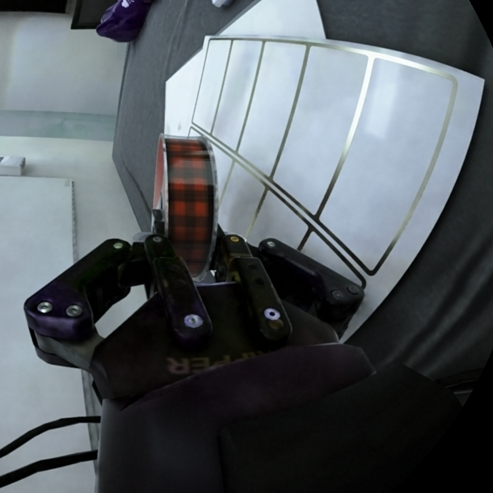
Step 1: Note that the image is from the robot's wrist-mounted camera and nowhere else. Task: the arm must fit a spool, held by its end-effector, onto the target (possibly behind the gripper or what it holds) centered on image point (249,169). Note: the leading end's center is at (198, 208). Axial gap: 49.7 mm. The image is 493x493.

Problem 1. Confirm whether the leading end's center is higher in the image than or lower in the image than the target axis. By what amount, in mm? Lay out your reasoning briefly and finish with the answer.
Leading end at (198, 208), target at (249, 169)
Gap along the axis ≈ 49.7 mm
Pushed straight on, it lands at (254, 210)
Its miss has a component of 40.7 px down in the image
Scale that way ≈ 1.29 px/mm
Offset = 40.7 / 1.29 = 31.6 mm
Answer: Lower, 31.6 mm

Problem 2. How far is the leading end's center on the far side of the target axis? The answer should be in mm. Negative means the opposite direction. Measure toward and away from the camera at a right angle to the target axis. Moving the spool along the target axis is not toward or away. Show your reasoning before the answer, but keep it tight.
Leading end at (198, 208), target at (249, 169)
Gap along the axis ≈ 49.7 mm
Pushed straight on, it lands at (254, 210)
Its miss has a component of 7.3 px closer to the camera
Scale that way ≈ 0.79 px/mm
Offset = 7.3 / 0.79 = 9.2 mm
Answer: -9.2

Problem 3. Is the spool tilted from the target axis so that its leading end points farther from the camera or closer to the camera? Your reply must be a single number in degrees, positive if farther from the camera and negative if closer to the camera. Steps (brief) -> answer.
If it were straight, the spool would be seen about 62° from end-on
It's seen about 77° from end-on
Its rear end leans 77 - 62 = 15° farther from the camera, so its leading end points closer to the camera
Answer: -15

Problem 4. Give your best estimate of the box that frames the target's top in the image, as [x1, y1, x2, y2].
[168, 35, 485, 400]

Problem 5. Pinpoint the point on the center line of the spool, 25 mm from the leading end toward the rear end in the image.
(162, 207)

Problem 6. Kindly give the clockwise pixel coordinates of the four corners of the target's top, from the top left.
(204, 35), (485, 78), (278, 400), (168, 198)

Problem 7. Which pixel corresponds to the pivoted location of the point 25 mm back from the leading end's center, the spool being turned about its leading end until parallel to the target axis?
(164, 207)

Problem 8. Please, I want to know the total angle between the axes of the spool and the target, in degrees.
15°
